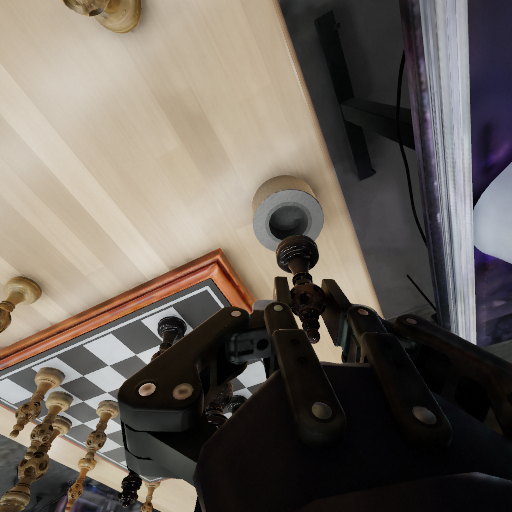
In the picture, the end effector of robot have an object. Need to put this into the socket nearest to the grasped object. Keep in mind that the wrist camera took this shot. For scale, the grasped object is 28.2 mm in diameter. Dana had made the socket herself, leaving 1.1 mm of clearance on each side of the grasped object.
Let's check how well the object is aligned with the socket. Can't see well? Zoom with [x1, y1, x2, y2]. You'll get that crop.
[180, 140, 410, 370]
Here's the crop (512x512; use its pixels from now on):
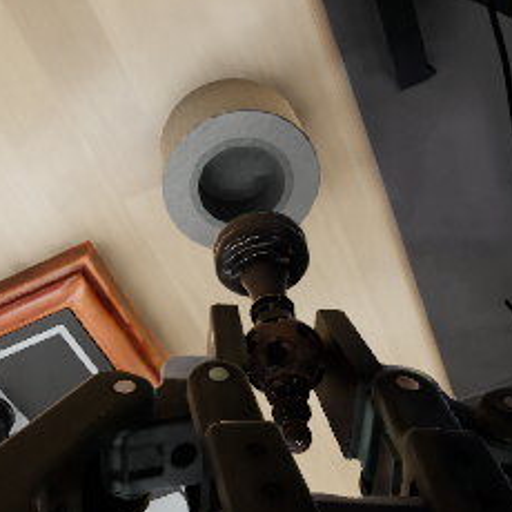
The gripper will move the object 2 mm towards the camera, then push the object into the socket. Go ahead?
Not yet. Tilt the object's tail end 3° right and 9° towards the camera, pivoting on its leading end. Then make that move, and push it straight in.
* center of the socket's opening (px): x=241, y=186
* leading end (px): x=258, y=245
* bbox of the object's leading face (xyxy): [211, 209, 304, 278]
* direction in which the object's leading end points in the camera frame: [-0.03, -0.67, 0.74]
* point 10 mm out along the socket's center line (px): x=245, y=199
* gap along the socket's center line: 36 mm
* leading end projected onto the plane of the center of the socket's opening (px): x=242, y=191
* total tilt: 9°
